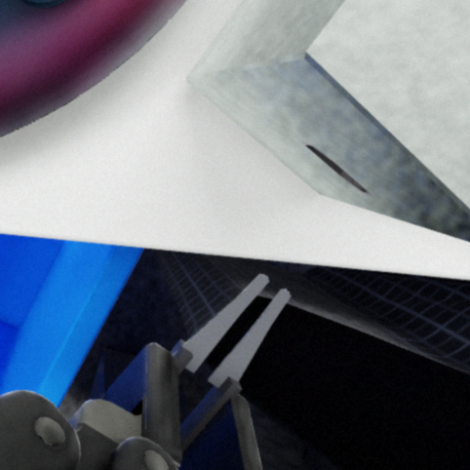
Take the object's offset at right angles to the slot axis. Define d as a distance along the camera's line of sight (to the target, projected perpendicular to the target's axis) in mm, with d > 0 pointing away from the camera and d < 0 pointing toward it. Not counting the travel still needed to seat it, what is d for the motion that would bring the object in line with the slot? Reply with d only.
3

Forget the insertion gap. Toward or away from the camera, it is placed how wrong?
Too much toward the camera

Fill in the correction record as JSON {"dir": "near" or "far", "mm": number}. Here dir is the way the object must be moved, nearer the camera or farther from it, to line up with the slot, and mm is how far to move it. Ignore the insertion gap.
{"dir": "far", "mm": 3}

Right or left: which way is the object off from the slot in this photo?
It's off to the right.

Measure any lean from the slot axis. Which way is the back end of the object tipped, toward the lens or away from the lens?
Away from the lens

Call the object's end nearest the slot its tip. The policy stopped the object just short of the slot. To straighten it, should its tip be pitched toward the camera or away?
Its tip should be pitched away from the camera.

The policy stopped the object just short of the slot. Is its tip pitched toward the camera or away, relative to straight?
Its tip is pitched toward the camera.
